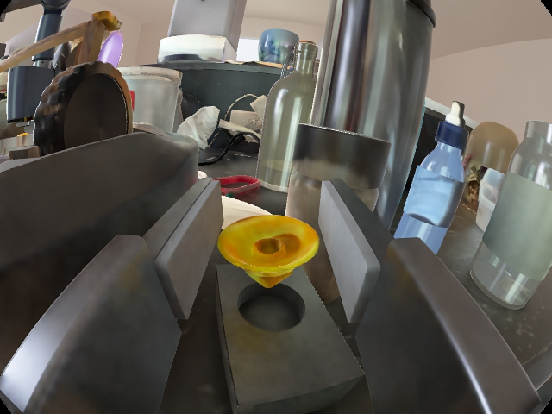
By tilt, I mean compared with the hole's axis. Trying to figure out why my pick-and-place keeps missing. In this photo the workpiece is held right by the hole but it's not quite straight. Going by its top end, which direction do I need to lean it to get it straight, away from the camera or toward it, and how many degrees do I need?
Away from the camera, 2°

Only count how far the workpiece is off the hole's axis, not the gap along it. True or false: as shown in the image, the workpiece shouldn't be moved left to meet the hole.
True

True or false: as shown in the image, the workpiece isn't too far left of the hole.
False

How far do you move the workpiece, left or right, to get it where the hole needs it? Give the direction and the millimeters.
3.4 mm right

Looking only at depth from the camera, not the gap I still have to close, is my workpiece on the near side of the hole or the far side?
It's on the far side.

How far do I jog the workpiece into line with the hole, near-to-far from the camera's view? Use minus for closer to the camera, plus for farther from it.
-3.4 mm

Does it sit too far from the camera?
Yes.

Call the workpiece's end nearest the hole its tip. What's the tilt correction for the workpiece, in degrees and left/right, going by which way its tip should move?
8° left
